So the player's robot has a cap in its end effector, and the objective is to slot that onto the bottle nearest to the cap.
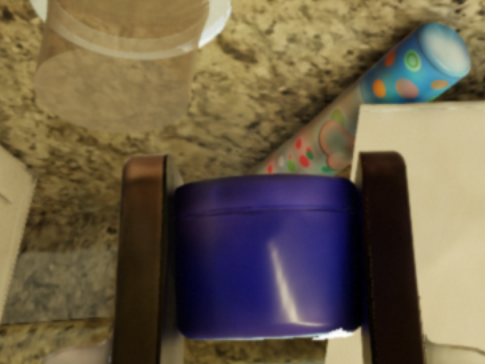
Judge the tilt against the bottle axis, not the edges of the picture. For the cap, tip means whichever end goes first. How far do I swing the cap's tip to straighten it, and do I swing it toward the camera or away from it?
19°, away from the camera

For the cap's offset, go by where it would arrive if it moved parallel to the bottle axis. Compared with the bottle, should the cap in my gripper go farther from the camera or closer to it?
It should go closer to the camera.

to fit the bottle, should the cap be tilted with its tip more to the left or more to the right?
right

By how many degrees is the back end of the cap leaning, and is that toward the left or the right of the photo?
6°, toward the right.

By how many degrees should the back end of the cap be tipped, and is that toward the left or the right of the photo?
6°, toward the left.

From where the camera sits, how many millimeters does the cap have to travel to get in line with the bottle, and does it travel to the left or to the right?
24.8 mm, to the left

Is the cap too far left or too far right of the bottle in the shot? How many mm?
Right, 24.8 mm

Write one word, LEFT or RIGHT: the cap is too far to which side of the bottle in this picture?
RIGHT
